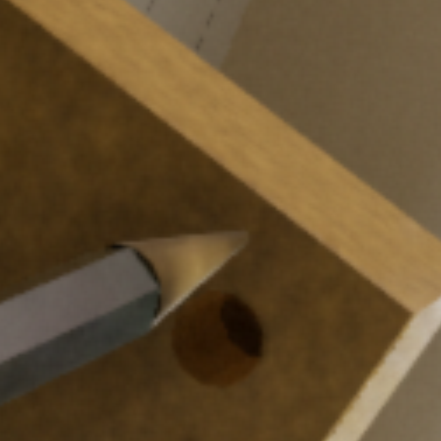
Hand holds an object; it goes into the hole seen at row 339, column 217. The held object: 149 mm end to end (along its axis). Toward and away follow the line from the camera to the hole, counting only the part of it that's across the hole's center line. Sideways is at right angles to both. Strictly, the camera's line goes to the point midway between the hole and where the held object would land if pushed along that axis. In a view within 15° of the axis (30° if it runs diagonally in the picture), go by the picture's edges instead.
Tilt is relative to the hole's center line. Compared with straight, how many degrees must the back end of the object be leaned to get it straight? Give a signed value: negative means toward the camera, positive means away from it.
-15.6°
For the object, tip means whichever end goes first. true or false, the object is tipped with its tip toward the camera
true
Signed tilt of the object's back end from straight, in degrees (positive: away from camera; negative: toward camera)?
+15.6°
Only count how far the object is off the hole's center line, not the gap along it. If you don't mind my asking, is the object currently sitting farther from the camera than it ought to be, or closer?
closer
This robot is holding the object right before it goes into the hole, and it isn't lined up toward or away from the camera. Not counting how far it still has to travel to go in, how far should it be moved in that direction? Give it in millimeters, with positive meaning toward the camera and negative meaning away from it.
-8.9 mm
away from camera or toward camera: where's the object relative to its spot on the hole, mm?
toward camera, 8.9 mm
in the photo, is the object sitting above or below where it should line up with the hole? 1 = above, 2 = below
1
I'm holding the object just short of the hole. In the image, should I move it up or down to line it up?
down
